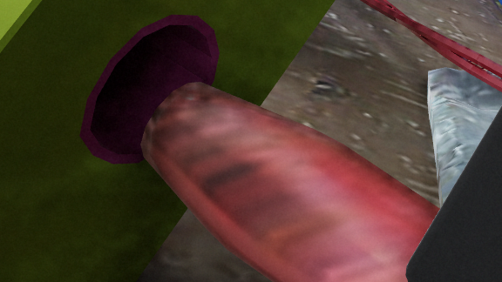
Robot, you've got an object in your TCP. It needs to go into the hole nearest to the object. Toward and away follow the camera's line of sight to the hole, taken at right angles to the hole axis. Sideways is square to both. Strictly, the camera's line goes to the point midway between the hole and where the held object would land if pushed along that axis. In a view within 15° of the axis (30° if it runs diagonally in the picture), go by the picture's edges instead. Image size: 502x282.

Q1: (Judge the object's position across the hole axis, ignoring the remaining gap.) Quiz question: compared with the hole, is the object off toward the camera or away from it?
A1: Away from it
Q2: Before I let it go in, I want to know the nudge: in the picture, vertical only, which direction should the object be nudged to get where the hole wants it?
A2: Up
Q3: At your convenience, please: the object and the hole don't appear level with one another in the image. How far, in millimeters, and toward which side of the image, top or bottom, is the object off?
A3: Toward the bottom, 2.1 mm
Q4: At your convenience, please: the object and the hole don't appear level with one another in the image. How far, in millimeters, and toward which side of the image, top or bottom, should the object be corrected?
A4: Toward the top, 2.1 mm
